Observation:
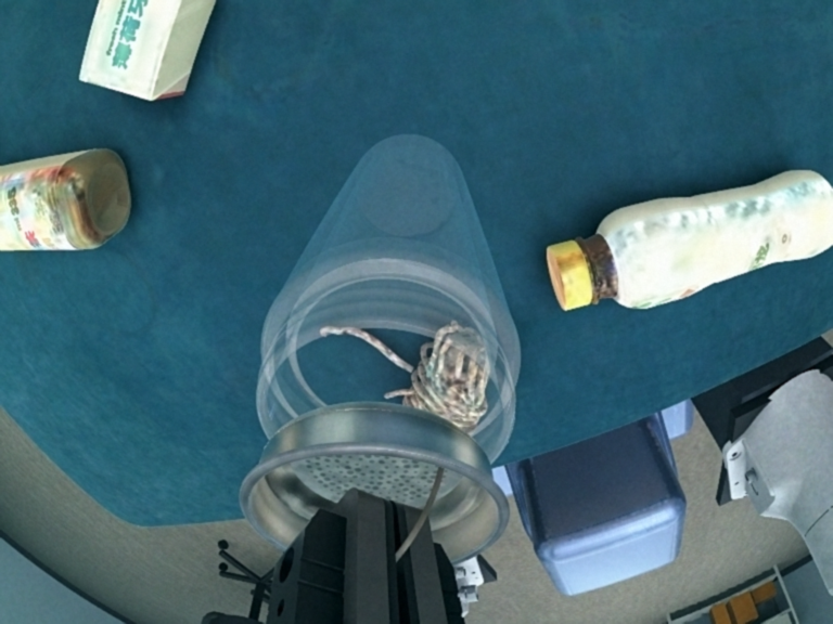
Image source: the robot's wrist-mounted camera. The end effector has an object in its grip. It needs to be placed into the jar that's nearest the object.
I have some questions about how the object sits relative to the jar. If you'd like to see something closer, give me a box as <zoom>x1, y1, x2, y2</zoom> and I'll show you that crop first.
<zoom>50, 150, 510, 610</zoom>
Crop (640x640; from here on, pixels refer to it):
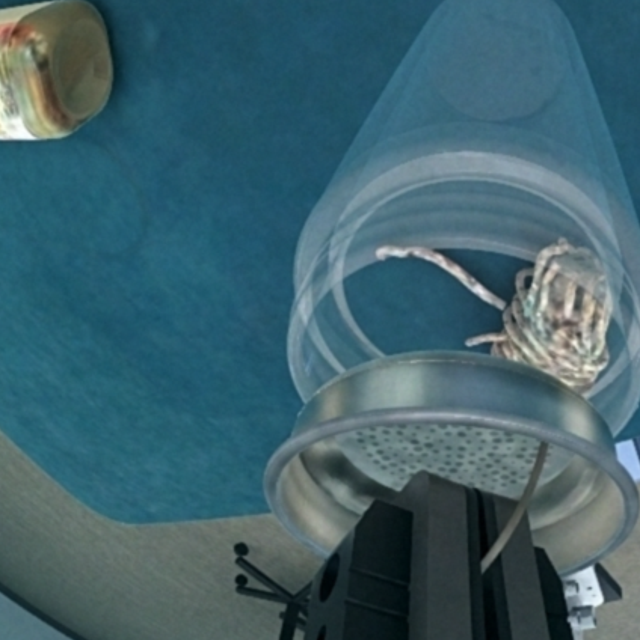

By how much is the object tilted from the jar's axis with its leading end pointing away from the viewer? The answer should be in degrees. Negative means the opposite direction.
-2

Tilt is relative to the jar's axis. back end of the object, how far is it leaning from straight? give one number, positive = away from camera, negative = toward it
+2°

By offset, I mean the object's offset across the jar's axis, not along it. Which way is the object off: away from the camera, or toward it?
away

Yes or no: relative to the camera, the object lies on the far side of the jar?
Yes

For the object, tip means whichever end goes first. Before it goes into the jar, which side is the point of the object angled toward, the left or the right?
It's angled toward the left.

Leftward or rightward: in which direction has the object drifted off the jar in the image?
Leftward

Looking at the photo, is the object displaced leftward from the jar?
Yes
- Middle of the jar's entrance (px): (463, 388)
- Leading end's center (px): (454, 440)
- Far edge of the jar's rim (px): (454, 480)
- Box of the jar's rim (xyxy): [299, 251, 632, 481]
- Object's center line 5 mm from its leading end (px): (453, 467)
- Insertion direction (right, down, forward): [0.01, -0.53, 0.85]
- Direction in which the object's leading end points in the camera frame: [-0.01, -0.56, 0.83]
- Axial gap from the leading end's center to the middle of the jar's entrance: 8.2 mm
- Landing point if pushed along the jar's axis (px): (458, 400)
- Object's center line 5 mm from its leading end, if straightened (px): (452, 466)
